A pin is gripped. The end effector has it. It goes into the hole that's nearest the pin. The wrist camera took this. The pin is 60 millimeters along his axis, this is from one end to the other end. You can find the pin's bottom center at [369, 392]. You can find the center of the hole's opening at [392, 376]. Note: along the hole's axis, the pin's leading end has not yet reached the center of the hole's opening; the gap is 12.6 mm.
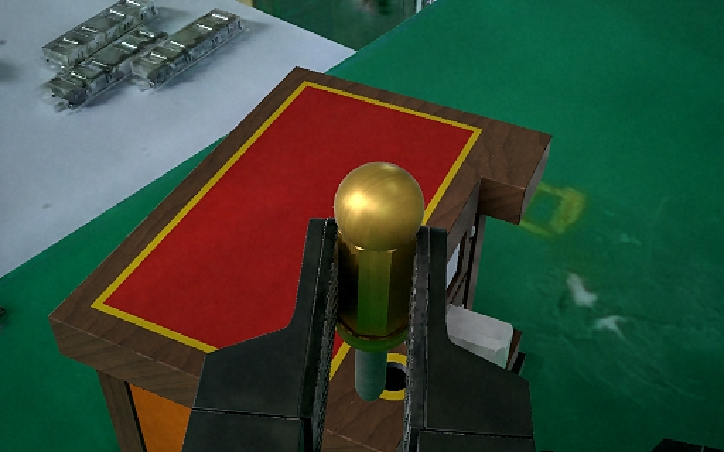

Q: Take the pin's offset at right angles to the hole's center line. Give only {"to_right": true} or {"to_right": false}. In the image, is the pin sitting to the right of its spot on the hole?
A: {"to_right": false}

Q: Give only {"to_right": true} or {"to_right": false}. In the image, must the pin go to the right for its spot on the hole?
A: {"to_right": true}

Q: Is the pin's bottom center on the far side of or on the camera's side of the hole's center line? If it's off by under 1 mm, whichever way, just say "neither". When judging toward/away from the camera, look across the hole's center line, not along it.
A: camera's side

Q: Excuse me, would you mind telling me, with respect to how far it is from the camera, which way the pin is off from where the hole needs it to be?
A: Too near the camera

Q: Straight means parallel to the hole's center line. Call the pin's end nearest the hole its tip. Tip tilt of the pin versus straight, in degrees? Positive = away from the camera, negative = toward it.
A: +5°

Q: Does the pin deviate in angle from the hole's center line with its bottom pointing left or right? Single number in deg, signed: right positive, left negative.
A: 0

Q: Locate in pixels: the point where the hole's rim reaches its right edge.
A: [409, 377]

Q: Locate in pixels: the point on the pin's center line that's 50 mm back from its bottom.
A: [378, 221]

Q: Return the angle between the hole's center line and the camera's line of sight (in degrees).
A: 38 degrees

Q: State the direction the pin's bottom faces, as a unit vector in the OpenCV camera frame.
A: [-0.02, 0.68, 0.73]

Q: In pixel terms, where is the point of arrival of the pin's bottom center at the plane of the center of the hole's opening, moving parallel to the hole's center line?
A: [368, 429]

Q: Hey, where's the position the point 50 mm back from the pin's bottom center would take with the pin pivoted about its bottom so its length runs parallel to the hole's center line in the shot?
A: [377, 202]

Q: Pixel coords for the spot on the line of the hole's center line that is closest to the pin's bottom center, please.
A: [395, 339]
